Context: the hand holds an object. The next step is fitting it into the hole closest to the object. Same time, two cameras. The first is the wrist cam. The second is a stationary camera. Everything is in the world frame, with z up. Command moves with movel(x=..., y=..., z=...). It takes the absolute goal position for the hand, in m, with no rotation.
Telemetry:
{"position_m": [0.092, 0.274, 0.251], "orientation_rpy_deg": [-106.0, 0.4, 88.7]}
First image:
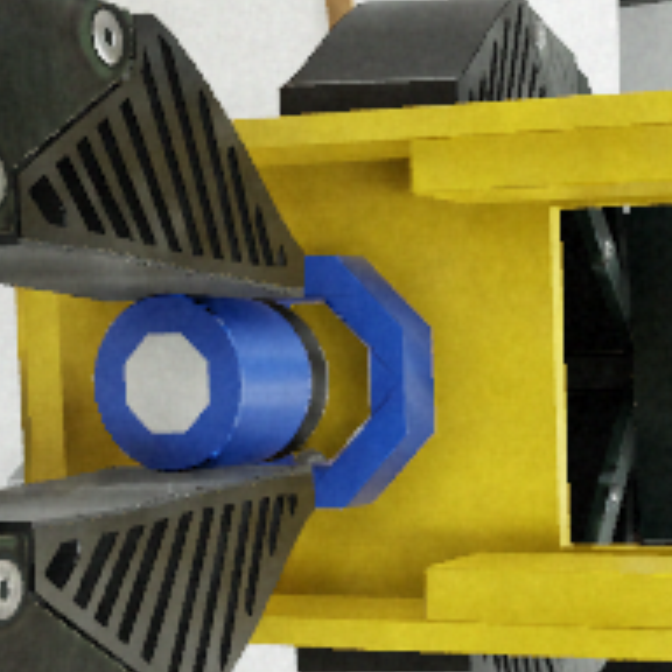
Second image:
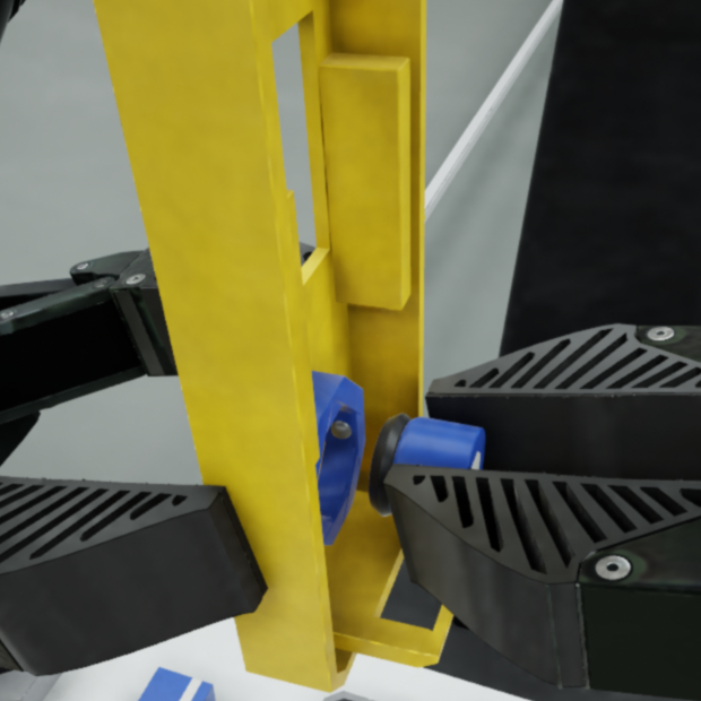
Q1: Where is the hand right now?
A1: [0.092, 0.274, 0.251]

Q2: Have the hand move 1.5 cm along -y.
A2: movel(x=0.092, y=0.259, z=0.251)
